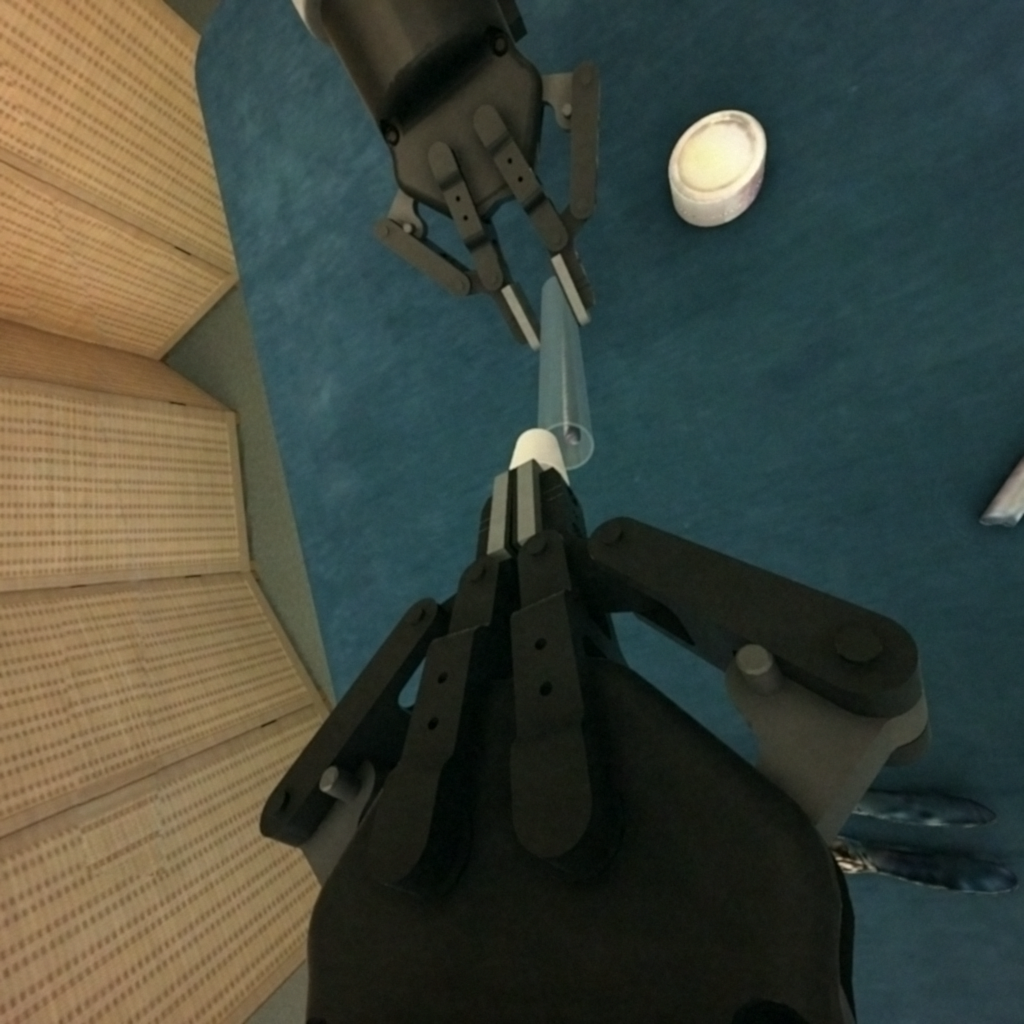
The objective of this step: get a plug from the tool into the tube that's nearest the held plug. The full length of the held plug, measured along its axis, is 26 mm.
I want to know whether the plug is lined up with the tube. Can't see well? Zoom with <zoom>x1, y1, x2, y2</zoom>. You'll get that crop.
<zoom>440, 310, 640, 510</zoom>
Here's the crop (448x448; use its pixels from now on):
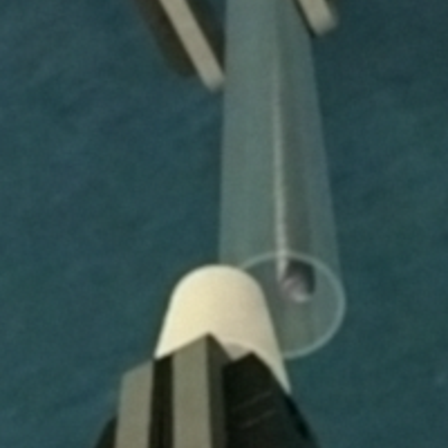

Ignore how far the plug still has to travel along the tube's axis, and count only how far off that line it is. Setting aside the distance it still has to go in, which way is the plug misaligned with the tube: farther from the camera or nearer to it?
Nearer

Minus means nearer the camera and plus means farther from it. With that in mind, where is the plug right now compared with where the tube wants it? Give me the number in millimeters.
-2 mm

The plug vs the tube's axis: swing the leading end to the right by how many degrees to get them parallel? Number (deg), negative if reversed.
1

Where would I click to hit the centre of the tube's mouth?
x=281, y=308

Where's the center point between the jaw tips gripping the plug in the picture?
x=205, y=425

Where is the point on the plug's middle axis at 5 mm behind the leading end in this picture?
x=218, y=321

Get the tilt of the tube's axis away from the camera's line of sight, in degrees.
32°

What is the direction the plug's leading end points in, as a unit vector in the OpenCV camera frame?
[0.04, -0.64, 0.76]

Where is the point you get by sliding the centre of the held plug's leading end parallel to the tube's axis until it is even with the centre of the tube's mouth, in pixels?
x=218, y=299

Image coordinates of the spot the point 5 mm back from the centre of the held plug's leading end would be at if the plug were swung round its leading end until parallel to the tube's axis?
x=217, y=321
